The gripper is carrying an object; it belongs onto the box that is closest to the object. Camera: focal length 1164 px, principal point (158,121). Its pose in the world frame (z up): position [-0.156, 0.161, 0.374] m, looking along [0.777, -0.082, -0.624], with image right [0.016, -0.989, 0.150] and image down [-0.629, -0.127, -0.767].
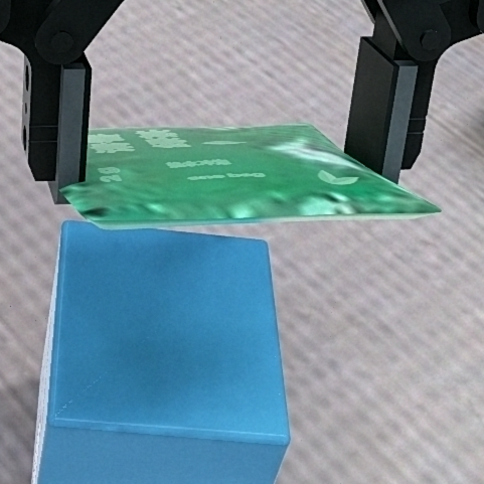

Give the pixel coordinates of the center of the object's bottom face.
(210,176)
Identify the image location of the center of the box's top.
(168,320)
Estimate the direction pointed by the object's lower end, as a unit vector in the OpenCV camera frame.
[-0.02, 0.98, 0.20]
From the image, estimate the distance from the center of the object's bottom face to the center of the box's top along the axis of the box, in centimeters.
6.26 cm
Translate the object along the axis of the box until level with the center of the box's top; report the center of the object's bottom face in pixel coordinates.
(173,330)
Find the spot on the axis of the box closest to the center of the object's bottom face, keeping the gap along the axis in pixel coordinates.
(204,166)
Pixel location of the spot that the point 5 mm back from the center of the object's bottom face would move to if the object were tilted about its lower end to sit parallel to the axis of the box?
(213,162)
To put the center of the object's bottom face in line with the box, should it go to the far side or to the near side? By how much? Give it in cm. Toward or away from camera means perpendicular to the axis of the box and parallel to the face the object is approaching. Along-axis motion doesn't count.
far side, 0.34 cm
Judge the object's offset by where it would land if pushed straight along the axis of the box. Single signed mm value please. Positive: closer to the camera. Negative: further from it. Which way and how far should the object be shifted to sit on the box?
-3.4
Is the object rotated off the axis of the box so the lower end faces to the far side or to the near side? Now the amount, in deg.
near side, 26°
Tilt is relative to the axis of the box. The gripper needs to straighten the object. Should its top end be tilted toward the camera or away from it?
toward
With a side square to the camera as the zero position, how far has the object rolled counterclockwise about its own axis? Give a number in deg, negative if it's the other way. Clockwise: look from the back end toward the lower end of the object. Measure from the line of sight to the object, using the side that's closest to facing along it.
15
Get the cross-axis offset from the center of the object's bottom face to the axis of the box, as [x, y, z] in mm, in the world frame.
[3.7, 1.5, 0.0]
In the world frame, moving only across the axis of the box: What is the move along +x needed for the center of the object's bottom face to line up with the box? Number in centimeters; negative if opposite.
0.37
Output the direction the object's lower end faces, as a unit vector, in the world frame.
[-0.46, -0.12, -0.88]
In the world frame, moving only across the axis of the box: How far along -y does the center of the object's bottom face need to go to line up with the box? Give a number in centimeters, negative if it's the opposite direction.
-0.15
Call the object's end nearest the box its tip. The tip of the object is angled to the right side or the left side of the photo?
It is angled to the right side.
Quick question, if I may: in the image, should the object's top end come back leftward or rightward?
It should come back 11° rightward.
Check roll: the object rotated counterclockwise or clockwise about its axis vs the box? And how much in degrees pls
counterclockwise, 8°
